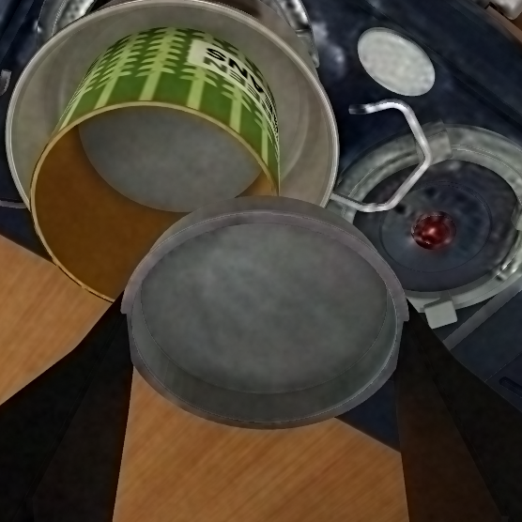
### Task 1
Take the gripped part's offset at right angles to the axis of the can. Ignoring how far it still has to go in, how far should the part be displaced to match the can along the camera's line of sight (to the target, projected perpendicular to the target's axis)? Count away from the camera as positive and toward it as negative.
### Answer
-7 mm

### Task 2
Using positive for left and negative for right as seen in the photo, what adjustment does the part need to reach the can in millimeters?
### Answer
+29 mm

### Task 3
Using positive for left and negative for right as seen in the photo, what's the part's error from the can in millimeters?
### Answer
-29 mm
